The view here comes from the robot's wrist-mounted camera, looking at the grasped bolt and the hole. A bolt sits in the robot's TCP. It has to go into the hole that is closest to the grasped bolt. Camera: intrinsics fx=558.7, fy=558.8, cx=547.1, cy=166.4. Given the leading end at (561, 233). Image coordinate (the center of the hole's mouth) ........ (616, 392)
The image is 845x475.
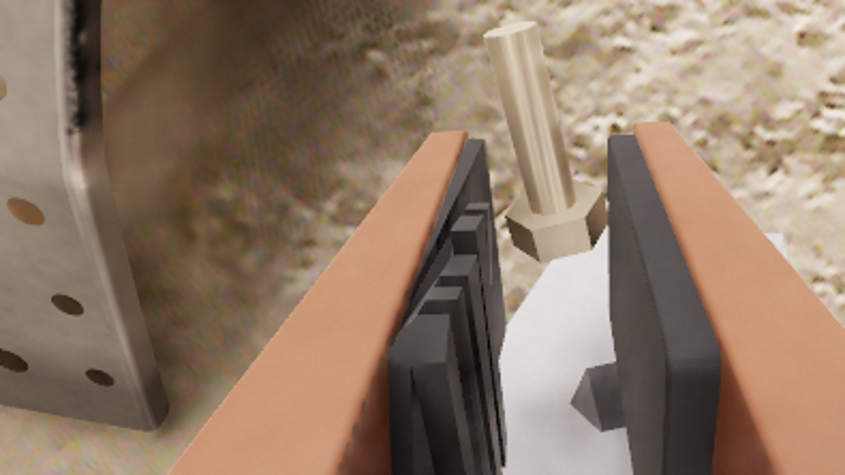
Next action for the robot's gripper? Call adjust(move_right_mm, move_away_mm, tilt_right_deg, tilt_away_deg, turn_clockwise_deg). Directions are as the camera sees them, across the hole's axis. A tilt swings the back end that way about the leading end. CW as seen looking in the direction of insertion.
adjust(2.5, 3.2, 0, 0, 0)
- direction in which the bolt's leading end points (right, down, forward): [0.22, 0.89, 0.40]
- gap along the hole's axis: 31.7 mm
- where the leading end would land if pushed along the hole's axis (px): (604, 413)
